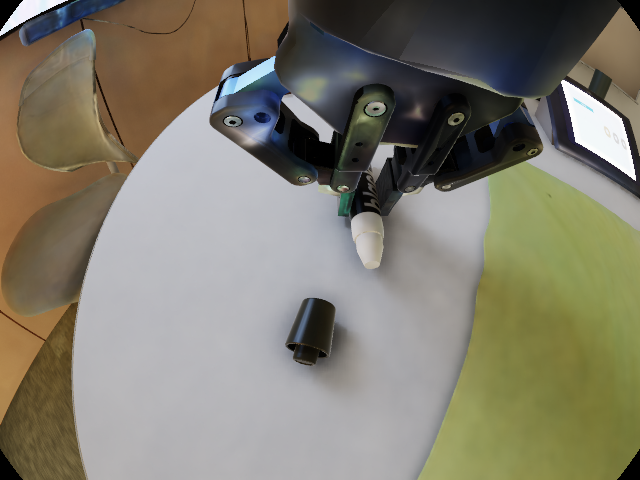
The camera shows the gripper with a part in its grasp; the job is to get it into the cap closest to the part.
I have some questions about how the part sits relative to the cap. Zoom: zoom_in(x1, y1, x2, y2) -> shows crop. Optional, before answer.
zoom_in(260, 140, 480, 360)
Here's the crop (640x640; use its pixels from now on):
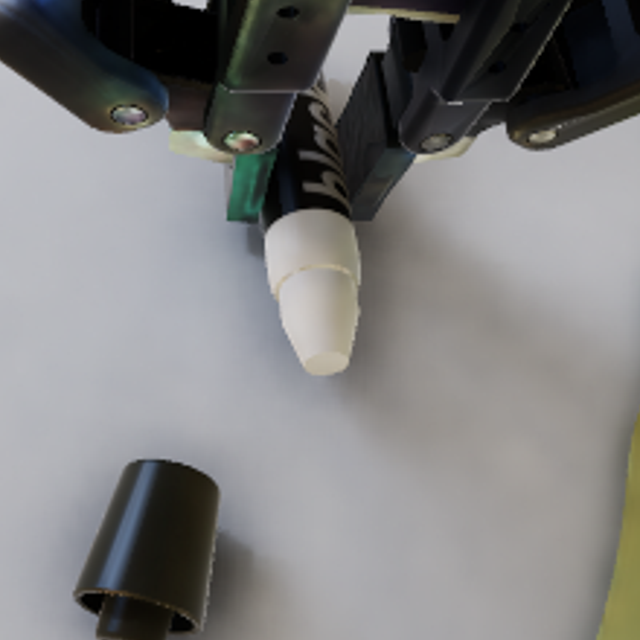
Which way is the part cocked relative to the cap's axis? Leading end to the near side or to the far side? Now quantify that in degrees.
far side, 3°
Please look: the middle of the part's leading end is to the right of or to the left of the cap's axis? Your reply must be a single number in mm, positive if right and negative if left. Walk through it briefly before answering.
Leading end at (326, 364), cap at (171, 482)
Gap along the axis ≈ 28.0 mm
Pushed straight in, it lands at (305, 507)
Its miss has a component of 136.1 px right
Scale that way ≈ 6.32 px/mm
Offset = 136.1 / 6.32 = 21.5 mm
So: 21.5
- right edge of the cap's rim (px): (216, 492)
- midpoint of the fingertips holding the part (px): (295, 178)
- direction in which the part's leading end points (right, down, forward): [0.00, 0.81, -0.58]
